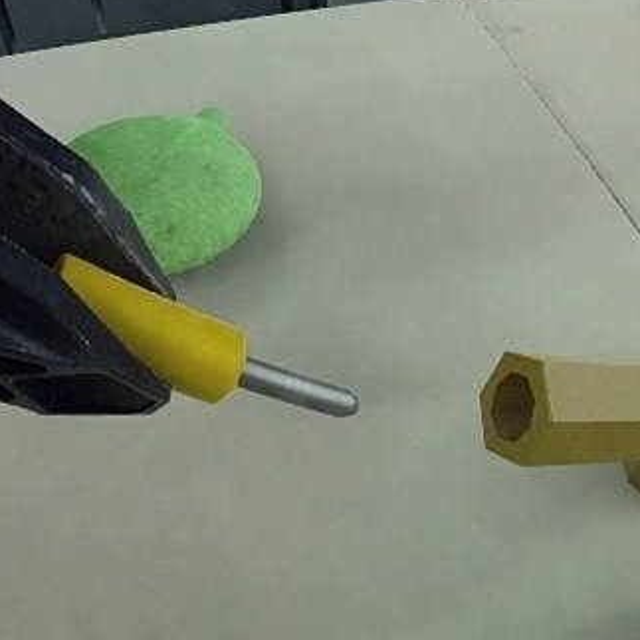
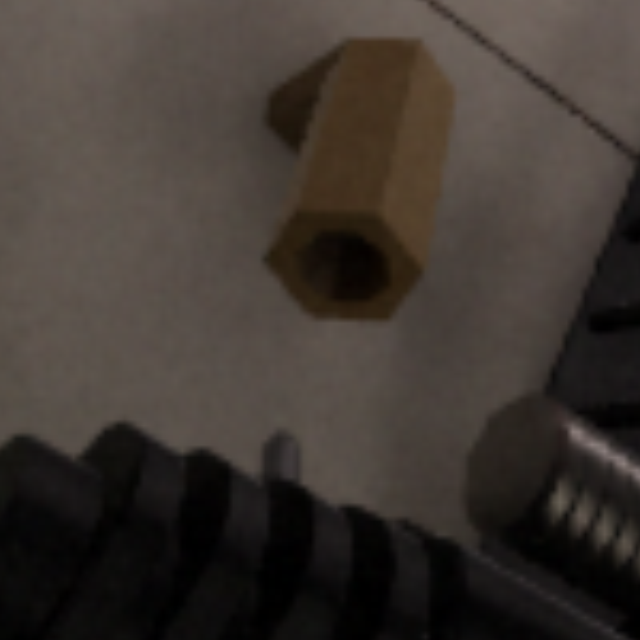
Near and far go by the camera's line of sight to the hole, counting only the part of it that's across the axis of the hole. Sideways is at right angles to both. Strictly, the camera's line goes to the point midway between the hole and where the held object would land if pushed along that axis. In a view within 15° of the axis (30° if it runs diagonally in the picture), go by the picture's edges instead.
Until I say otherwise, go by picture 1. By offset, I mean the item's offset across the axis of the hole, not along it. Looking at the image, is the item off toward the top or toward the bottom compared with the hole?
It's off toward the bottom of the image.
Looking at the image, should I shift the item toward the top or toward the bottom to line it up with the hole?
Shift it toward the top of the image.
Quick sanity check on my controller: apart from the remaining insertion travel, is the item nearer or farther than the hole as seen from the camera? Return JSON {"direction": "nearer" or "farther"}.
{"direction": "farther"}
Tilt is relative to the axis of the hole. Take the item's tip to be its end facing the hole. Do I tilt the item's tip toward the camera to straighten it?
Yes.
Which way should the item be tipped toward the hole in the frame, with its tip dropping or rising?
rising
